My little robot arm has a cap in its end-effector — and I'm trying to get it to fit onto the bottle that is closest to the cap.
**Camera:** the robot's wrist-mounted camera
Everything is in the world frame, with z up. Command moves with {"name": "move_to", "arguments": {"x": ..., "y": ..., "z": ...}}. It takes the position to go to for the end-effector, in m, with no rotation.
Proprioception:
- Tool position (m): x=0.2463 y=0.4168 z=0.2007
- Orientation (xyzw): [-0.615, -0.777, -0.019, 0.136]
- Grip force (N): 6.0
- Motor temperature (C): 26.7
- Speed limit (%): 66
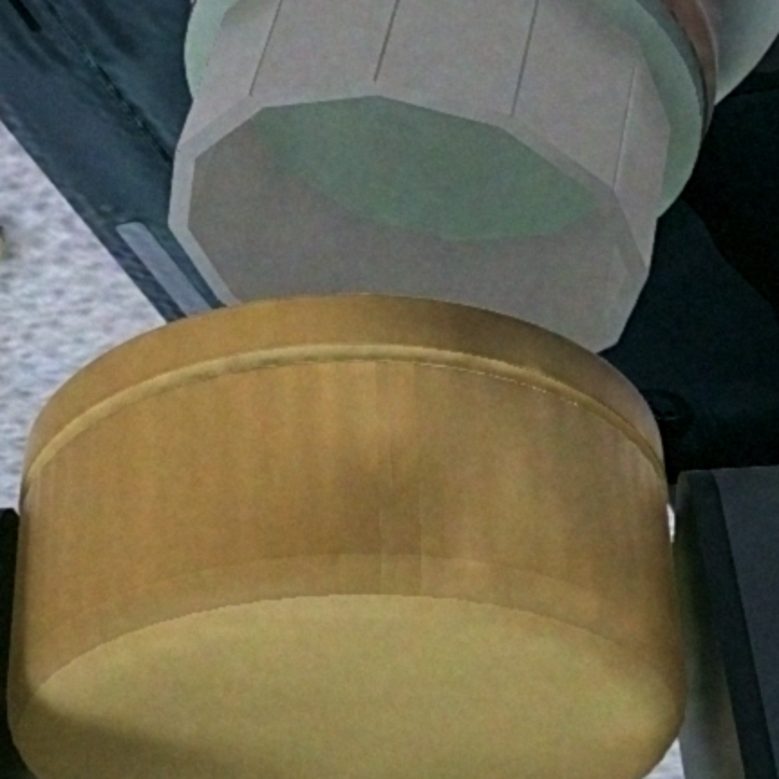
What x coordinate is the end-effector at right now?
0.2463 m
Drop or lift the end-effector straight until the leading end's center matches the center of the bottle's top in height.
{"name": "move_to", "arguments": {"x": 0.2463, "y": 0.4168, "z": 0.1816}}
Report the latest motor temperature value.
26.7 C
